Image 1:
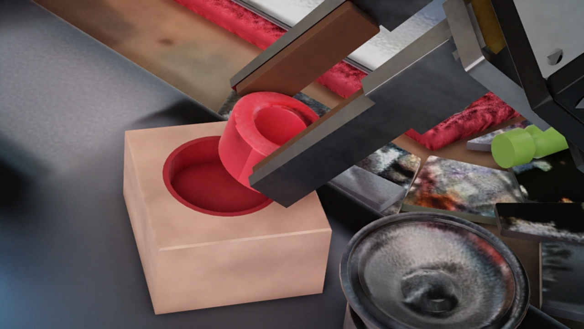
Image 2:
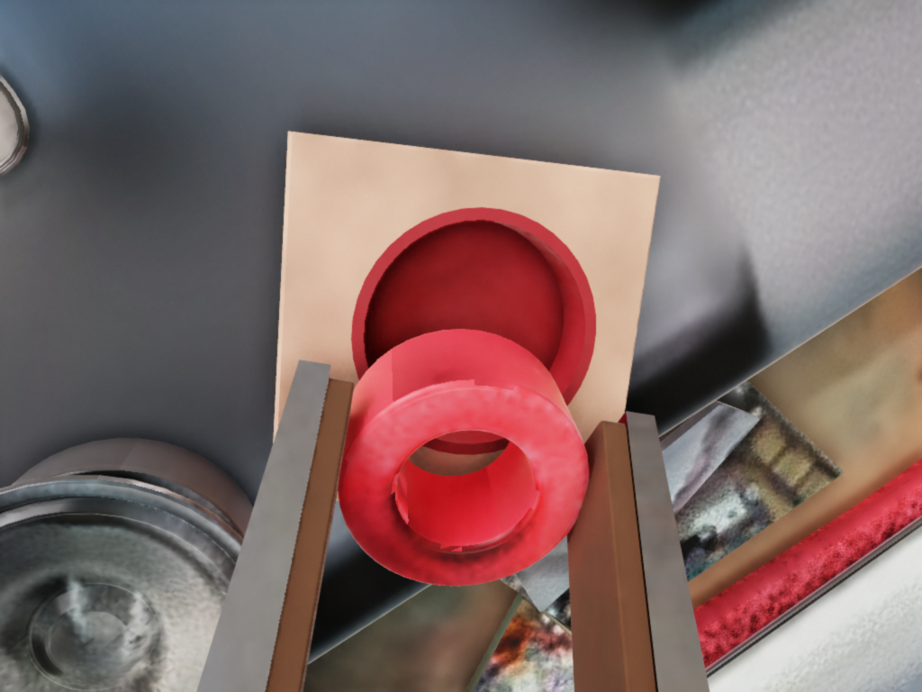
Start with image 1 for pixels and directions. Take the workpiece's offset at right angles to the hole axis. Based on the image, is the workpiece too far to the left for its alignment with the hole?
No
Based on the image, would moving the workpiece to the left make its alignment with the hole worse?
No
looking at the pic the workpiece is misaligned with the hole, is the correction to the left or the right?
to the left
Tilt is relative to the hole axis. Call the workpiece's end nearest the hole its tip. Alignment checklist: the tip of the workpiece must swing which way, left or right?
right
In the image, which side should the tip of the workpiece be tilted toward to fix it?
Right
